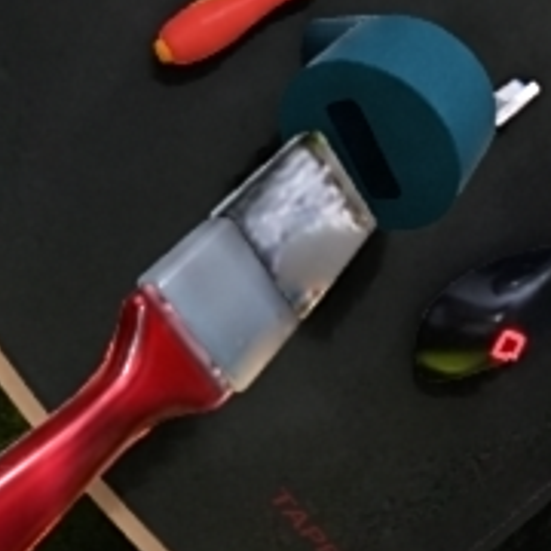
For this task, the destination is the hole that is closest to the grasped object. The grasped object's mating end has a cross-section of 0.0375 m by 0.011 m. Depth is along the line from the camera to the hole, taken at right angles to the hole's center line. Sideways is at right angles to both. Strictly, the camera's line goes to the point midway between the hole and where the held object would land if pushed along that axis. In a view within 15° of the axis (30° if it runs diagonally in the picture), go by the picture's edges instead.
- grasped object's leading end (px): [340, 178]
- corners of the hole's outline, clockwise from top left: [322, 104], [355, 97], [404, 197], [372, 201]
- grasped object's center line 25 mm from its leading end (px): [296, 226]

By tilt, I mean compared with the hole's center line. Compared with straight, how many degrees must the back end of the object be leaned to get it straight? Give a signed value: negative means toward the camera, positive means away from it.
+2°
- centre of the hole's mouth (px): [364, 151]
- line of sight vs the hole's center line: 46°

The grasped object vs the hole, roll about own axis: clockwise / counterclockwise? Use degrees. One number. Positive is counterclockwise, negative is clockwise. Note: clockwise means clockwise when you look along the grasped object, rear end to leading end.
6
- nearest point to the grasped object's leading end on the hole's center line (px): [326, 194]

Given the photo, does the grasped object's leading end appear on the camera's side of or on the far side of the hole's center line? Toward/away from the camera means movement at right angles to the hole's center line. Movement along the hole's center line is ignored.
camera's side

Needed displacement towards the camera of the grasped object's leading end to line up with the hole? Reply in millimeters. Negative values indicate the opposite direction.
-9.7
